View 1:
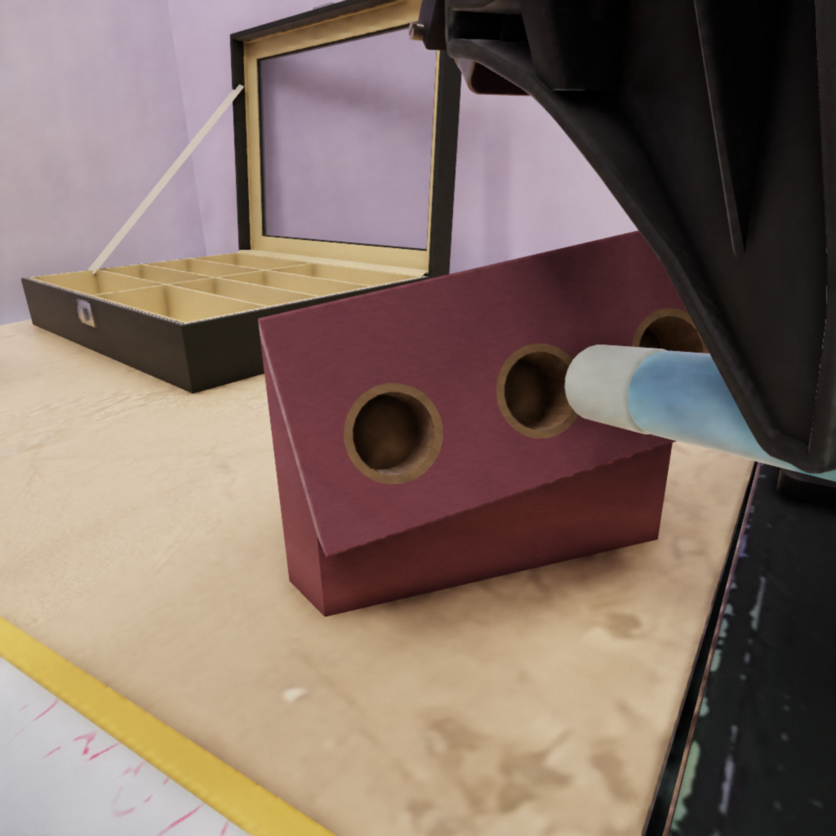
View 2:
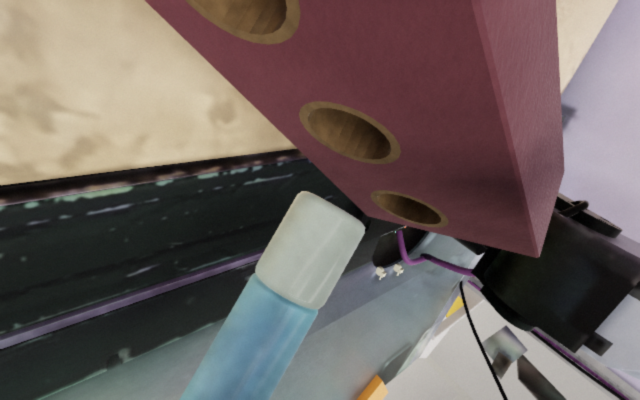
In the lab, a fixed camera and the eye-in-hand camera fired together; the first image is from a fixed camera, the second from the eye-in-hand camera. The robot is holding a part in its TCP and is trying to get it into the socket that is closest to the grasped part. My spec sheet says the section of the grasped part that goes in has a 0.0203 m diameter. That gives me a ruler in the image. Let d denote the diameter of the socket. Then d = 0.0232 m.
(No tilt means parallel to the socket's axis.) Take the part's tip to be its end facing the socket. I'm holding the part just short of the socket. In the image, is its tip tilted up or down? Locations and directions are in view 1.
Up
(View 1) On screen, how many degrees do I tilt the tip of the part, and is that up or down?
10°, down
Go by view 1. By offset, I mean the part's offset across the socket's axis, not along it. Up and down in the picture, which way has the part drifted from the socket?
Up
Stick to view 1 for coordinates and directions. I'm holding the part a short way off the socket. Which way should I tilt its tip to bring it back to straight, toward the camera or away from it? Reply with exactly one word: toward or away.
away
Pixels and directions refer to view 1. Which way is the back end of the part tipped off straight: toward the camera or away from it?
The back end is tipped away from the camera.
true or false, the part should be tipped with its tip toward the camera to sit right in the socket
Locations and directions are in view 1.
false
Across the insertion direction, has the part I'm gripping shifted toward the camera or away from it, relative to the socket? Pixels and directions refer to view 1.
It has shifted away from the camera.
